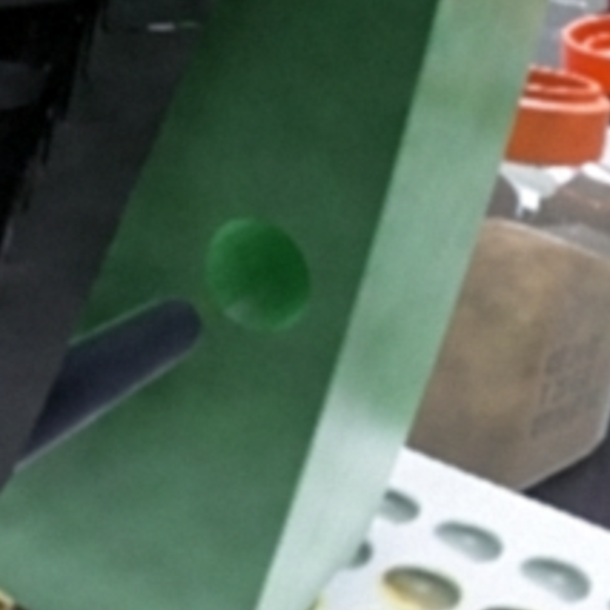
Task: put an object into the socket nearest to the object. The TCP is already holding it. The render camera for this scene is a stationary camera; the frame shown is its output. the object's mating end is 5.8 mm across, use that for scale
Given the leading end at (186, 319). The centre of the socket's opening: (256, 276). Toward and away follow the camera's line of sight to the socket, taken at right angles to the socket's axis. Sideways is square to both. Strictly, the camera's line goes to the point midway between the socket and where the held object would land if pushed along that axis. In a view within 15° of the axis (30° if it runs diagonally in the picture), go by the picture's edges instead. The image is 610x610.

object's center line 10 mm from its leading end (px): (106, 365)
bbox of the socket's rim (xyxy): [205, 218, 310, 332]
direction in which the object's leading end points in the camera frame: [0.59, -0.29, 0.75]
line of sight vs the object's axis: 43°

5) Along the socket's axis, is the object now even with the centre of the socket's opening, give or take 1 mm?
no
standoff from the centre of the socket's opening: 3.6 mm
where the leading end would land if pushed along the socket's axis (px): (209, 304)
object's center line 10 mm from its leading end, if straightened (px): (113, 364)

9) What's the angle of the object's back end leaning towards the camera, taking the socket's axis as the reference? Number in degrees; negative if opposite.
-4

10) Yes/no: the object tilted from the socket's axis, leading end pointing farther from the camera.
no

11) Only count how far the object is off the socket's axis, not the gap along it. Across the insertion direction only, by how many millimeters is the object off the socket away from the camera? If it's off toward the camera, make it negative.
+5.5 mm

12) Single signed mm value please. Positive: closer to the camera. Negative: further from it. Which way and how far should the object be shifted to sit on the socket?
5.5
